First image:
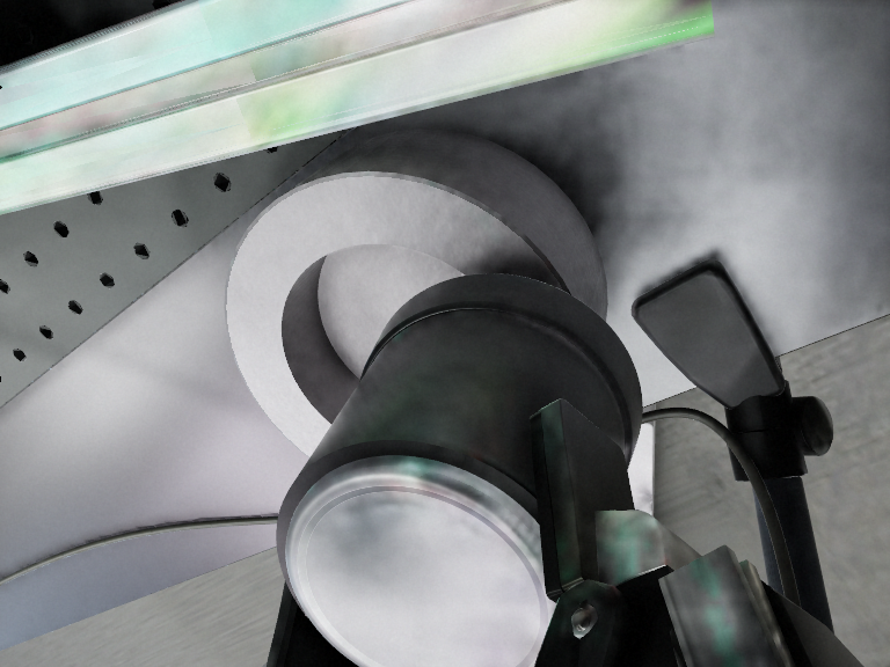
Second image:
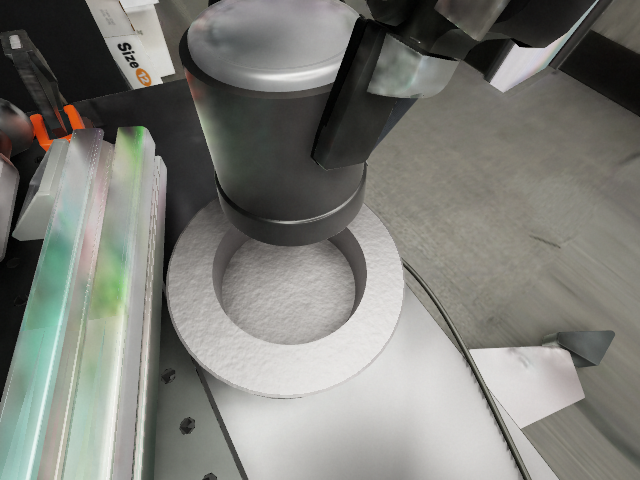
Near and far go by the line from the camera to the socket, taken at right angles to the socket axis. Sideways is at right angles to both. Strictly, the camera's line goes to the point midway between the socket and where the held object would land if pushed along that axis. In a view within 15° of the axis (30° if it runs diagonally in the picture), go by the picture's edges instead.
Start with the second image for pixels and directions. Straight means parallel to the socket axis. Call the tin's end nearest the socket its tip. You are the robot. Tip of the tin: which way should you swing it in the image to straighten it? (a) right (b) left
b
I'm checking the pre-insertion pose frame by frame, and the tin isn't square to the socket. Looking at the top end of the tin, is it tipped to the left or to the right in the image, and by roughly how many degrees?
To the left, about 6°
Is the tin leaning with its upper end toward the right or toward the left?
Its upper end is leaning toward the left.
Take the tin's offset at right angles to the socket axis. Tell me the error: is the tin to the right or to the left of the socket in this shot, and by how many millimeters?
To the left, 2.5 millimeters
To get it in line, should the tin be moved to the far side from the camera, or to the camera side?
To the camera side, 37.4 mm.
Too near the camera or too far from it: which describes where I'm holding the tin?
Too far from it.
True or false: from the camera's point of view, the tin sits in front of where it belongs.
False
